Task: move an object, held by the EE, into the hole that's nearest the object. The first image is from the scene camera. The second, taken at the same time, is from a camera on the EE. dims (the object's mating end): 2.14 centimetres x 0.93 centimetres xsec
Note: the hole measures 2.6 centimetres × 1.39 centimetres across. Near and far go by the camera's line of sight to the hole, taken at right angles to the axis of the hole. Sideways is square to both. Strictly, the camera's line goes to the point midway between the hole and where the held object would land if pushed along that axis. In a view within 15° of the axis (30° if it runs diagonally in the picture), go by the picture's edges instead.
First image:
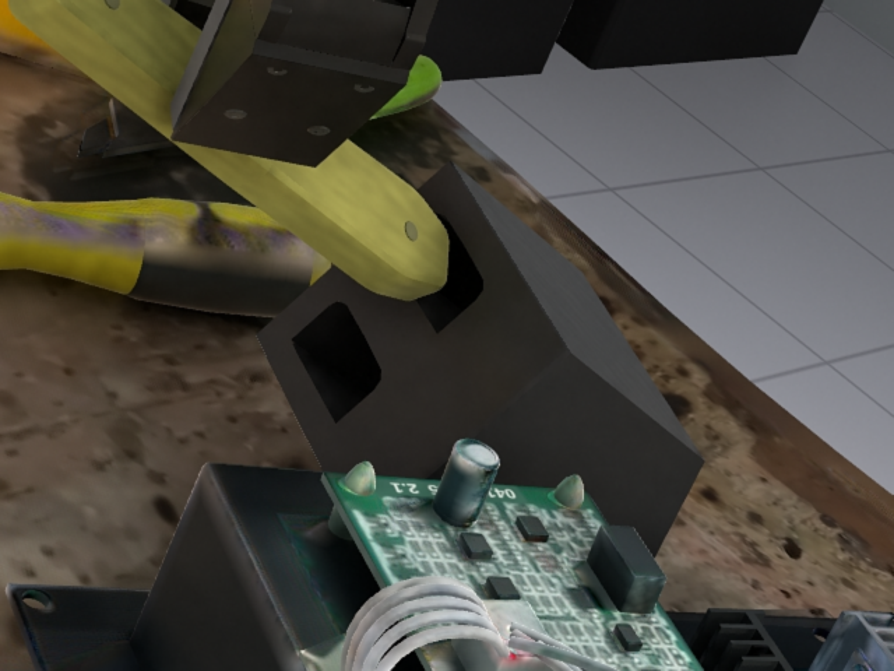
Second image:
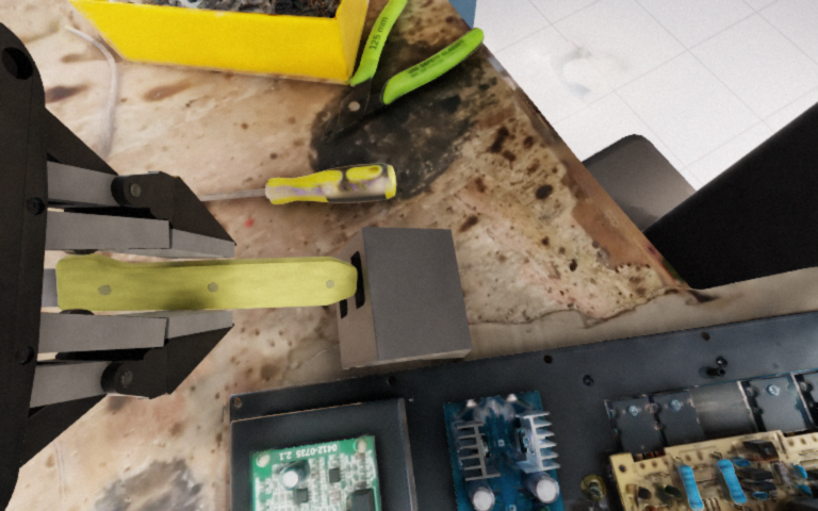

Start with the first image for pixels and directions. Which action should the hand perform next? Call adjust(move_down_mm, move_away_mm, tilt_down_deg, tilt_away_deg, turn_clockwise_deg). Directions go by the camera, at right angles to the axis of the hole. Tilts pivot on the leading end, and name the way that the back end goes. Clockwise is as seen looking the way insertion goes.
adjust(-0.2, 0.0, -1, -1, -29)
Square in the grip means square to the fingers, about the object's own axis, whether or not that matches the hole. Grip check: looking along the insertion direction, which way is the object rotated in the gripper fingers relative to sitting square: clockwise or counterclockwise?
Clockwise
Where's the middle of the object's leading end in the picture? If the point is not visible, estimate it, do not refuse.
(433, 267)
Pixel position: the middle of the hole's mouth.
(438, 269)
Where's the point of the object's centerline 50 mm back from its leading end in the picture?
(263, 140)
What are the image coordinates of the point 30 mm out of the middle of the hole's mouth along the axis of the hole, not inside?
(343, 194)
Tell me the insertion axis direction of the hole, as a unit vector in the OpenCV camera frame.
[0.58, 0.44, 0.69]
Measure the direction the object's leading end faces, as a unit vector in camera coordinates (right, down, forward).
[0.60, 0.43, 0.67]
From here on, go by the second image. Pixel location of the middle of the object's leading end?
(355, 279)
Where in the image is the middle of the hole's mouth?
(357, 279)
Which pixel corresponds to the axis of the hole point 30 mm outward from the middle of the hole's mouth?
(292, 281)
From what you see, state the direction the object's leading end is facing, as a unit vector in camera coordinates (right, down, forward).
[0.91, 0.00, 0.42]
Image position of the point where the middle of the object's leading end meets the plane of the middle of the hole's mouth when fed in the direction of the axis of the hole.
(357, 279)
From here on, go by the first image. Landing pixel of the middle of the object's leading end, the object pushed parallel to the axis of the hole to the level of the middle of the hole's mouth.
(437, 270)
